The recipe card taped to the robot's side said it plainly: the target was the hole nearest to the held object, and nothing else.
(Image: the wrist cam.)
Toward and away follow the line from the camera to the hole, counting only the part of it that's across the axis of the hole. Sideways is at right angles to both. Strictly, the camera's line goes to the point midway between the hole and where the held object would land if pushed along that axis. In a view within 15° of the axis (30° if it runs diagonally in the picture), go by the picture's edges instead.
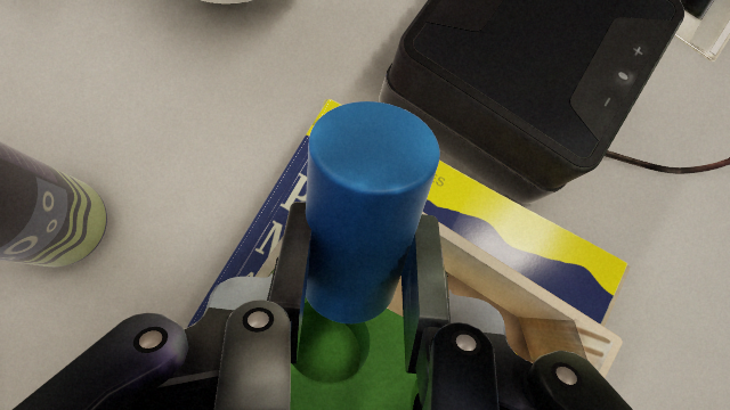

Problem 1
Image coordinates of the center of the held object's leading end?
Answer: (349, 281)
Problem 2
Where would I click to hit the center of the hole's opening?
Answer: (327, 338)
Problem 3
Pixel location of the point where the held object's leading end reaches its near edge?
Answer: (329, 321)
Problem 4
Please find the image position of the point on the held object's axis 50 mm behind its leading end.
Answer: (369, 170)
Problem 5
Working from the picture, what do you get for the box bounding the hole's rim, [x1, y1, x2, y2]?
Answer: [283, 298, 369, 383]
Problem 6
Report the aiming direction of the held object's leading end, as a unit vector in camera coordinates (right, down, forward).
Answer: [-0.12, 0.64, 0.76]
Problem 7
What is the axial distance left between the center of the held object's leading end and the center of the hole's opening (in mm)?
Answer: 26 mm
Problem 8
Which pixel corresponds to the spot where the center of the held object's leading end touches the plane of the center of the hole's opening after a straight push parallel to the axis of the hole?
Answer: (331, 317)
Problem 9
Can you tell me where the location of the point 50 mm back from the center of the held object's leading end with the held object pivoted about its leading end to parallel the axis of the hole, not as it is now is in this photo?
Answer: (399, 179)
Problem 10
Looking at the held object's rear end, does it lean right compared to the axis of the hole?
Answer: no
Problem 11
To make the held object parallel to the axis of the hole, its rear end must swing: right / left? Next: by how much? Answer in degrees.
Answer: right, 8°
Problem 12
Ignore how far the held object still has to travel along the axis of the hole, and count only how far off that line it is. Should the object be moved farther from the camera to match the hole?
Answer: No
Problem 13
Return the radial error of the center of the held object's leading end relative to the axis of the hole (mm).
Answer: 8 mm
